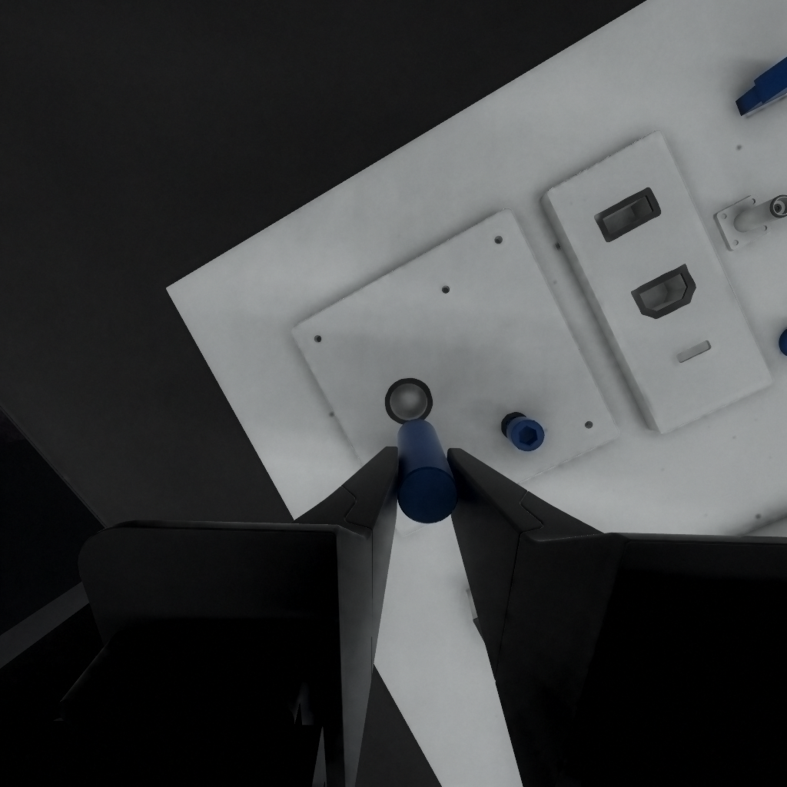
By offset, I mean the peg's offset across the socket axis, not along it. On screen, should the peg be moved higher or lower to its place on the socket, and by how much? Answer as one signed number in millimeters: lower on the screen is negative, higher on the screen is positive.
+12.3 mm
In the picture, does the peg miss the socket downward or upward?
It misses downward in the picture.
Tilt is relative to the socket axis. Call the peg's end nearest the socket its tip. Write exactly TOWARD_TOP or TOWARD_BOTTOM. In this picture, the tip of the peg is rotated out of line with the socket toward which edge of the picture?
TOWARD_TOP
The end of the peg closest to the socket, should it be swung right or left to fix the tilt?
It should be swung right.
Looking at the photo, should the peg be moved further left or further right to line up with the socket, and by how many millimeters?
Further left, 3.9 mm
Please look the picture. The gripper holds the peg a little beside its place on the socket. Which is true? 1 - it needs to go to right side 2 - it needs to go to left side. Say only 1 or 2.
2
